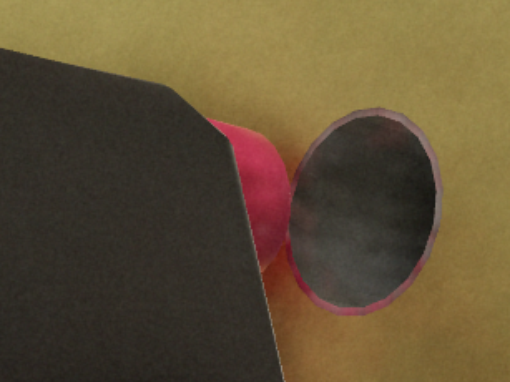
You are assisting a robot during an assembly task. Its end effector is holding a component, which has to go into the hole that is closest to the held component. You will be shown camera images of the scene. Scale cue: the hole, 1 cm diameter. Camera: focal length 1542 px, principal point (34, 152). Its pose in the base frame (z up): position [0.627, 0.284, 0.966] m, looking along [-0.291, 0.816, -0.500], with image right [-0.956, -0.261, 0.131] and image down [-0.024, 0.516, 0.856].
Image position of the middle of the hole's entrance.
(358, 211)
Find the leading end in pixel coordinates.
(257, 205)
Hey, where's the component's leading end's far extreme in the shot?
(209, 192)
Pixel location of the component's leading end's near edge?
(309, 218)
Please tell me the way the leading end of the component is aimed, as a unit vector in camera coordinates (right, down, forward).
[0.84, 0.05, 0.54]
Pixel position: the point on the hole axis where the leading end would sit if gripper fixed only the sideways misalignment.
(342, 207)
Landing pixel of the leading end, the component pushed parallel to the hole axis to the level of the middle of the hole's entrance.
(273, 208)
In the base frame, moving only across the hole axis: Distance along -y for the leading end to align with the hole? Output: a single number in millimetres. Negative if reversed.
5.3
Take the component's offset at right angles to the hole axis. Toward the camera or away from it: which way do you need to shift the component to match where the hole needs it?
Toward
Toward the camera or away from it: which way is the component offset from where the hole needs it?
Away
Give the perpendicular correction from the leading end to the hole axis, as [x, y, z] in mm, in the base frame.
[-1.9, -5.3, 3.0]
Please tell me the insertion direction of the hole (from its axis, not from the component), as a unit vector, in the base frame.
[-0.94, 0.34, 0.00]
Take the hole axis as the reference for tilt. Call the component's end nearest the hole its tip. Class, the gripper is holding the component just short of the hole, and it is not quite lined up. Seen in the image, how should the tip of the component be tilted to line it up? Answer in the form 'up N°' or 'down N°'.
down 8°
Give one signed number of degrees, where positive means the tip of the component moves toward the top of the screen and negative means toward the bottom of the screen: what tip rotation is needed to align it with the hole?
-8
